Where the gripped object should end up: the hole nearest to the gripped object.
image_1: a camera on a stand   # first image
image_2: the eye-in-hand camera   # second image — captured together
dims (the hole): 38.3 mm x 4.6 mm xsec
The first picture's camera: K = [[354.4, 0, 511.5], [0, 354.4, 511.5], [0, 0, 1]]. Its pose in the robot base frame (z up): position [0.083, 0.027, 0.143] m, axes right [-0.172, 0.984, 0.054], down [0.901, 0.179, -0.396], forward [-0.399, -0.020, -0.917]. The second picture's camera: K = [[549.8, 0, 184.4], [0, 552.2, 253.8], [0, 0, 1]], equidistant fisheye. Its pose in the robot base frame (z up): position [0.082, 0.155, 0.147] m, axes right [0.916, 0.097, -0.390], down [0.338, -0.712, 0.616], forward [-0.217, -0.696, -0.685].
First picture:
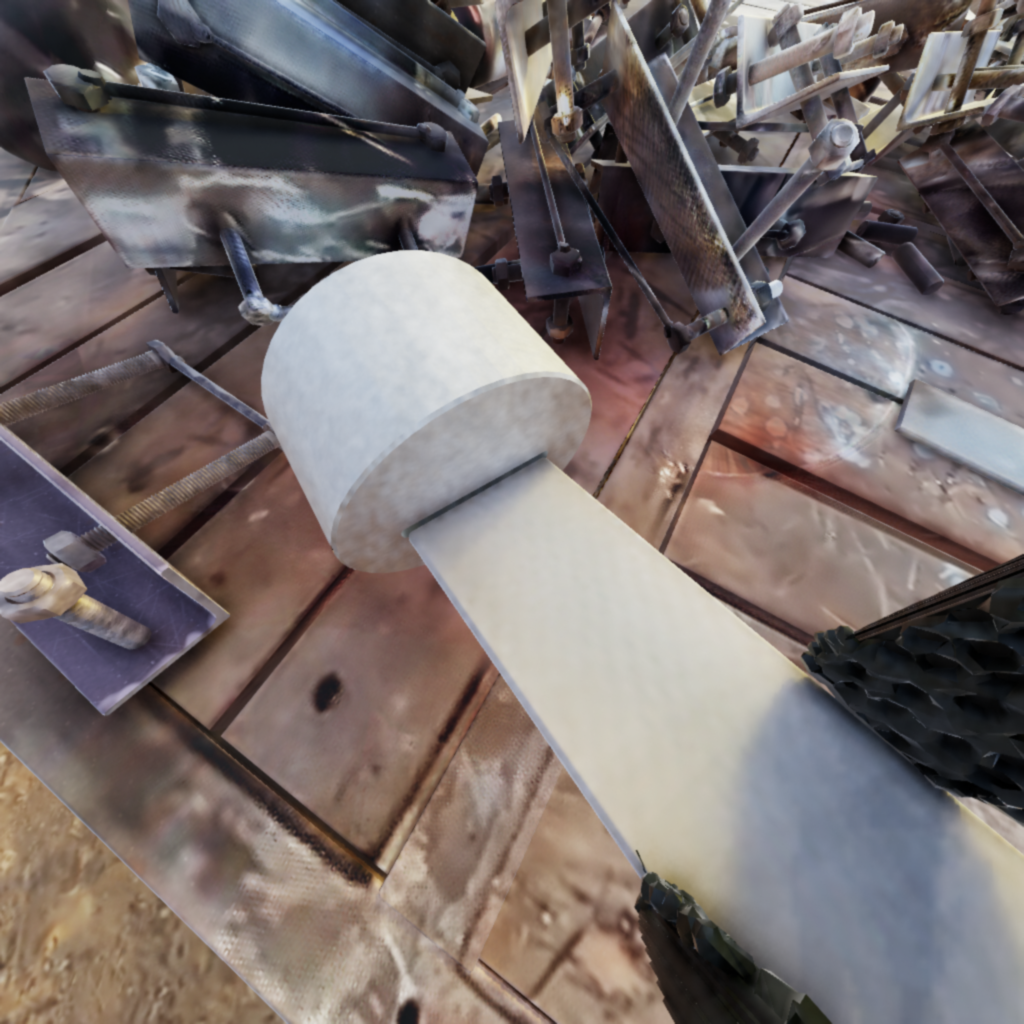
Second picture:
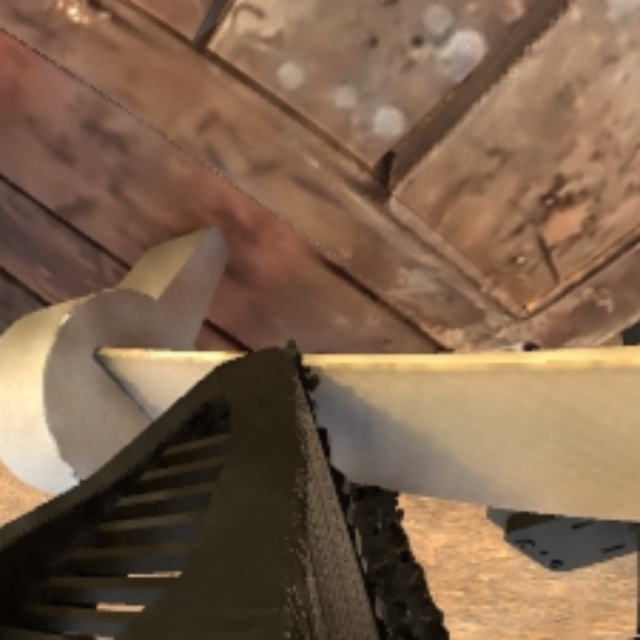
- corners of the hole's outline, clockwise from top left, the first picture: (399, 532), (548, 448), (546, 459), (404, 539)
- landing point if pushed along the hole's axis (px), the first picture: (479, 491)
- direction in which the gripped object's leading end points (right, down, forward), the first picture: [-0.60, -0.62, 0.51]
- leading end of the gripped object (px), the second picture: (137, 396)
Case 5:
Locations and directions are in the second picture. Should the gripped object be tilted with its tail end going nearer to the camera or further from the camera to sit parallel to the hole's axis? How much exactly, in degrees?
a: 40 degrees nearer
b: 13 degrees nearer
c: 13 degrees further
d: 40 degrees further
c
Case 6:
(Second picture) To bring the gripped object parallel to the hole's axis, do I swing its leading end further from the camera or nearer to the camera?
nearer
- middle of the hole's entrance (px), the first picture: (479, 492)
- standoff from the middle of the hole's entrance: 1.2 mm
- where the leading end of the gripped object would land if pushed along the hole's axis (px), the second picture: (135, 396)
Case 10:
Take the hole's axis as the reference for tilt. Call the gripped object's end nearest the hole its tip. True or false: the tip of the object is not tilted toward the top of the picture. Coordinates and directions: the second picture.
False
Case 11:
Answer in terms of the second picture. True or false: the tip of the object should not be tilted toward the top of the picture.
True
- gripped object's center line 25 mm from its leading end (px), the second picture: (187, 405)
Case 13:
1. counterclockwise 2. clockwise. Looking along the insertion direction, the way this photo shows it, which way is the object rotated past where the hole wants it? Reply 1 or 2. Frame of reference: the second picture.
2
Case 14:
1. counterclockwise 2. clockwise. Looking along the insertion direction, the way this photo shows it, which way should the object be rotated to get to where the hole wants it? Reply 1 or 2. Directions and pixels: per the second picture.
1
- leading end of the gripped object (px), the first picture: (481, 495)
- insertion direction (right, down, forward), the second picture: [-0.73, 0.25, 0.64]
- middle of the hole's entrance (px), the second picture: (136, 394)
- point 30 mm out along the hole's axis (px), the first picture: (557, 606)
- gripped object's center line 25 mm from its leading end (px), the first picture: (555, 574)
